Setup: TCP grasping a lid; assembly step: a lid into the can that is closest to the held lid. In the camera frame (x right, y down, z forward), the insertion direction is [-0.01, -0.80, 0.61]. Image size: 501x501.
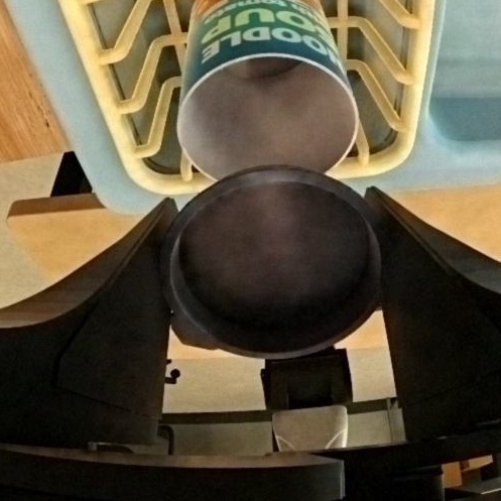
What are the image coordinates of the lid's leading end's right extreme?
[371, 246]
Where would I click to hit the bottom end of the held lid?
[274, 255]
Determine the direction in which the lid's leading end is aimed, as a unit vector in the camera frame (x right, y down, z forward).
[0.04, -0.51, 0.86]
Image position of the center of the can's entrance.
[268, 131]
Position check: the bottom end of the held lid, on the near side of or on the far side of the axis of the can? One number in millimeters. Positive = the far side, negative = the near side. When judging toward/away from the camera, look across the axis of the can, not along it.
12.6
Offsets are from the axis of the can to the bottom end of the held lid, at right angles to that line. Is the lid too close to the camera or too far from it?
Too far
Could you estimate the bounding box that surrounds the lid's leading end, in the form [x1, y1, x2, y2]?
[177, 164, 370, 327]
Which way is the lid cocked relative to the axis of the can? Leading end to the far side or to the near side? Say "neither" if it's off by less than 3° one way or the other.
far side
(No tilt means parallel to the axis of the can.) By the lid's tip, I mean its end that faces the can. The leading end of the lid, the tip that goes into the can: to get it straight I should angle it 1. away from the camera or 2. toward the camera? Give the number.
2
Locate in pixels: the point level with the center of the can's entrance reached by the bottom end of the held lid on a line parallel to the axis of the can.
[266, 158]
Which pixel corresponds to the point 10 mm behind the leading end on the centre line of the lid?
[276, 275]
